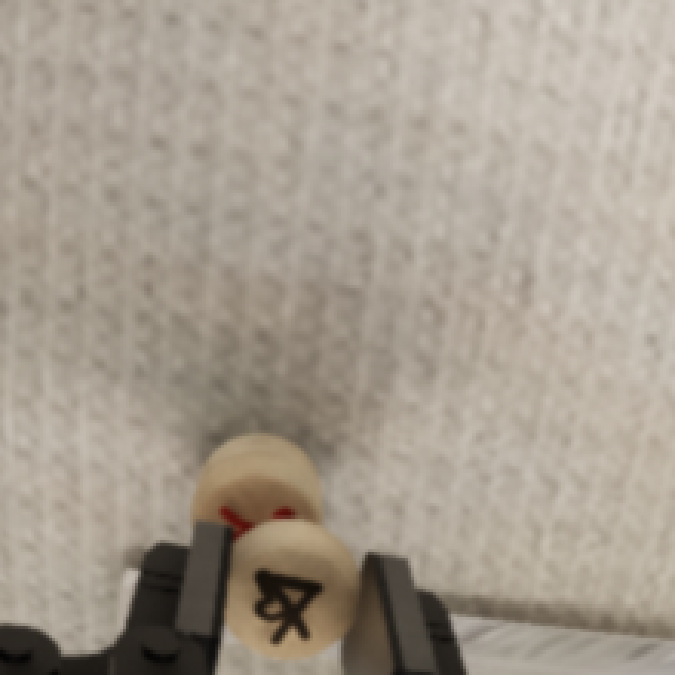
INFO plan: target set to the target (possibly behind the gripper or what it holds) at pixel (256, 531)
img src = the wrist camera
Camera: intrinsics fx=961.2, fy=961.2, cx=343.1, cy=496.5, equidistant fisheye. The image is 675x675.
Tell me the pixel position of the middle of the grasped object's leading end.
(288, 573)
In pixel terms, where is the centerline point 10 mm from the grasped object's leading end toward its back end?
(288, 603)
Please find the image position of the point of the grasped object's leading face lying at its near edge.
(290, 514)
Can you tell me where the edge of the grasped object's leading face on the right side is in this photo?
(354, 574)
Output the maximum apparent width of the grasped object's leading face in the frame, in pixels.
131 px
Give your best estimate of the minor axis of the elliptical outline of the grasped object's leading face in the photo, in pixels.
112 px
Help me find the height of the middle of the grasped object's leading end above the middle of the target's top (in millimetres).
9 mm
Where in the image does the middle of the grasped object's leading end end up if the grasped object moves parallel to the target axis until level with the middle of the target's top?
(288, 548)
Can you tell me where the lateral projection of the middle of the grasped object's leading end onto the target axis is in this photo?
(255, 555)
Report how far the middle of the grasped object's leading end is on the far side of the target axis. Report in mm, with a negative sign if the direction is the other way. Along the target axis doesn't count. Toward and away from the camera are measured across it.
4
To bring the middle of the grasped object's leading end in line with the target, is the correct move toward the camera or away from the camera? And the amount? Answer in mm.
Toward, 4 mm
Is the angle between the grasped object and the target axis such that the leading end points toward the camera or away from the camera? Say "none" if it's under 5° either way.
none
